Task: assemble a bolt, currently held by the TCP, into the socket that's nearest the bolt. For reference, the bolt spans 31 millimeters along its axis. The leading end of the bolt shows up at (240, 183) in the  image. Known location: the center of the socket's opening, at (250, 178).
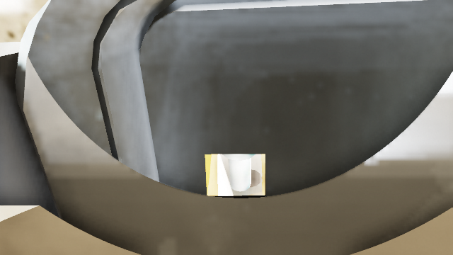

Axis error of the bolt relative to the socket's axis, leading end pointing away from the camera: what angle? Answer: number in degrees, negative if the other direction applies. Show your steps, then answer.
If it were straight, the bolt would be seen about 41° from end-on
It's seen about 43° from end-on
Its tail end leans 43 - 41 = 2° away from the camera, so its leading end points towards the camera
Answer: -2

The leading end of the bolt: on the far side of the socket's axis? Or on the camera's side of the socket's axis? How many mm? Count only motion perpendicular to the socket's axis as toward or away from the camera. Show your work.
Leading end at (240, 183), socket at (250, 178)
Gap along the axis ≈ 2.1 mm
Pushed straight in, it lands at (240, 186)
Its miss has a component of 7.7 px towards the camera
Scale that way ≈ 1.46 px/mm
Offset = 7.7 / 1.46 = 5.3 mm
Answer: 5.3 mm to the camera's side

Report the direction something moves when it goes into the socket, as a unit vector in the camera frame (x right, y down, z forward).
[0.07, 0.78, 0.62]

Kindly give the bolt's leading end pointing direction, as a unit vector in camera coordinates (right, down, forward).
[0.05, 0.81, 0.59]

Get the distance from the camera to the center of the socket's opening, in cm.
15.3 cm

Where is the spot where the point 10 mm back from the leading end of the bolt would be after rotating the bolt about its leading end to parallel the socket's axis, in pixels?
(239, 170)

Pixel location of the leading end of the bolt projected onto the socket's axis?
(249, 175)
